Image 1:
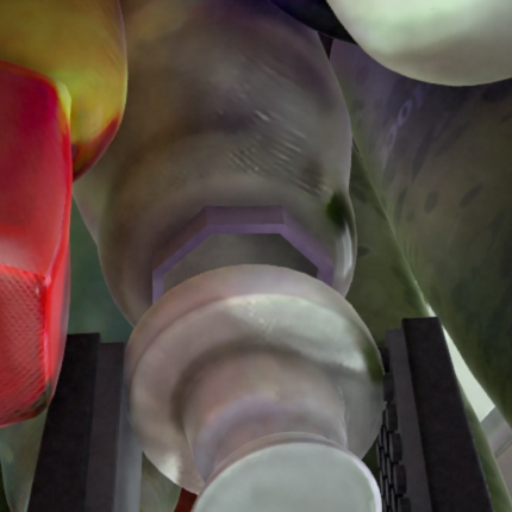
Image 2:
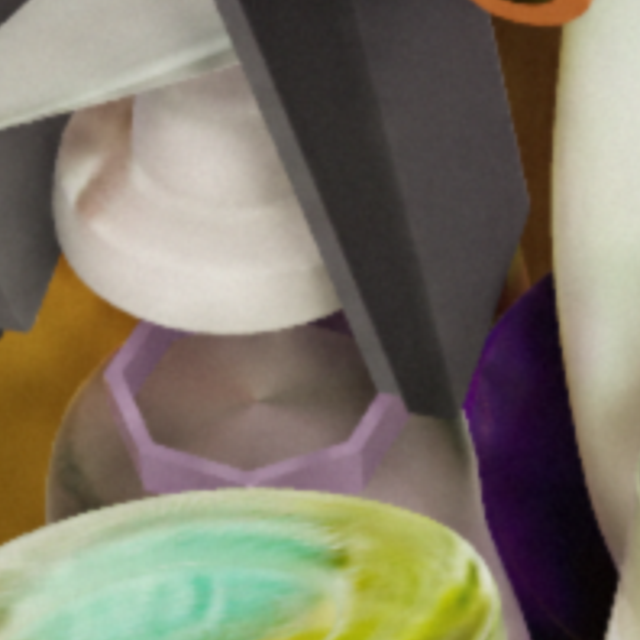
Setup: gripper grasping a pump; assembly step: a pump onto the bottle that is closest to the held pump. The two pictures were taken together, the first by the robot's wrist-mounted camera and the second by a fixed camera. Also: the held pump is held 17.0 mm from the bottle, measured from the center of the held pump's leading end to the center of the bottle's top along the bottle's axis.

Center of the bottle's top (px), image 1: (243, 301)
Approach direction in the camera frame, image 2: [0.09, 0.64, 0.76]
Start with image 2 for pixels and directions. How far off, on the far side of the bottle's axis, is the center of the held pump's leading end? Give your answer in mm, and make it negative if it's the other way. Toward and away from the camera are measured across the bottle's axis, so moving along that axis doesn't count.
+1.7
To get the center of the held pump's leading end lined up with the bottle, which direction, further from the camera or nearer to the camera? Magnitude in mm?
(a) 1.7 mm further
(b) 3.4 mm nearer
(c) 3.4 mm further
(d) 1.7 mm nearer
d
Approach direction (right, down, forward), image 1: [-0.08, -0.51, 0.86]
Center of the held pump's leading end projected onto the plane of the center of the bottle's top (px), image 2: (256, 358)
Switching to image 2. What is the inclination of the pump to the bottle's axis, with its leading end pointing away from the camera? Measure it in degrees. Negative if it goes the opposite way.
-2
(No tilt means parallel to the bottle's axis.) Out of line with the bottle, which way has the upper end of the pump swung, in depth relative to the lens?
Away from the lens
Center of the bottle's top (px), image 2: (257, 372)
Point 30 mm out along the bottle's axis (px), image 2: (227, 111)
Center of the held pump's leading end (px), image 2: (240, 214)
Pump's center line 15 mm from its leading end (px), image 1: (259, 448)
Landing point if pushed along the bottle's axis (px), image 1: (237, 292)
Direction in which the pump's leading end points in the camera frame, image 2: [0.07, 0.67, 0.74]
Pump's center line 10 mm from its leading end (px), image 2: (232, 122)
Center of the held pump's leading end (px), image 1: (248, 369)
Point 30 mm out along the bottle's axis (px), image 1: (264, 450)
